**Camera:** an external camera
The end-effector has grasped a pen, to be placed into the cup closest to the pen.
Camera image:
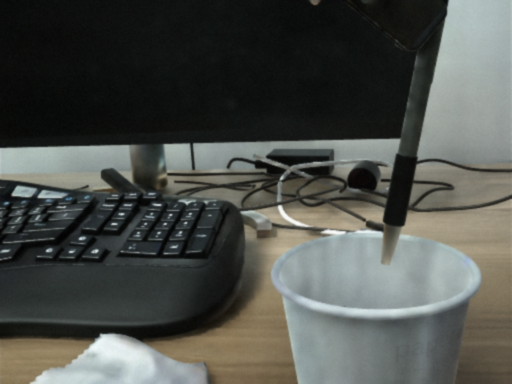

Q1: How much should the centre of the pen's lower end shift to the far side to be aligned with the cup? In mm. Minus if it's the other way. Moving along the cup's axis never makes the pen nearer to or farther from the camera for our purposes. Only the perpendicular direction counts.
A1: -1.2
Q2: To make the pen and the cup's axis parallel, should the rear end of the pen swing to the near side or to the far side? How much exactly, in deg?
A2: near side, 3.7°
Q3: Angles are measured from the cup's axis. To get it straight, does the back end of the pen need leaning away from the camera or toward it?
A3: Toward the camera
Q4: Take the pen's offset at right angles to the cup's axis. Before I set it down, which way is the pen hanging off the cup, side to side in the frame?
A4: Right
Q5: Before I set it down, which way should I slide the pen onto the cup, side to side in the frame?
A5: Left
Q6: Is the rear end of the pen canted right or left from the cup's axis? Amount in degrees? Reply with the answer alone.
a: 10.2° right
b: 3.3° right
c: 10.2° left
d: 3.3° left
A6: a
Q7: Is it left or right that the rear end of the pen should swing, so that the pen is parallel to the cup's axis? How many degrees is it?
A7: left, 10.2°
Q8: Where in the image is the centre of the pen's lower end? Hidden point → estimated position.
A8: [385, 263]
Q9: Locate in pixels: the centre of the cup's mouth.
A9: [372, 266]
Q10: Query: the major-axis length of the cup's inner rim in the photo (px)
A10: 194 px
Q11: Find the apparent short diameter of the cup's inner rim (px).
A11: 75 px
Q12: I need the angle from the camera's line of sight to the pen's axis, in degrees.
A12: 71.6°
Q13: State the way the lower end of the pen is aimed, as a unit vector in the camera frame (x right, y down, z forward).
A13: [-0.13, 0.96, 0.24]
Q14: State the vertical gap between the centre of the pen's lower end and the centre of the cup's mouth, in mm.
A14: 1.1 mm
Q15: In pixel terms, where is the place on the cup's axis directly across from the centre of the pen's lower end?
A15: [372, 264]
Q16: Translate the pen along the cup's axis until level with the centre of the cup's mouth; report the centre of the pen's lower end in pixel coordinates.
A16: [385, 265]
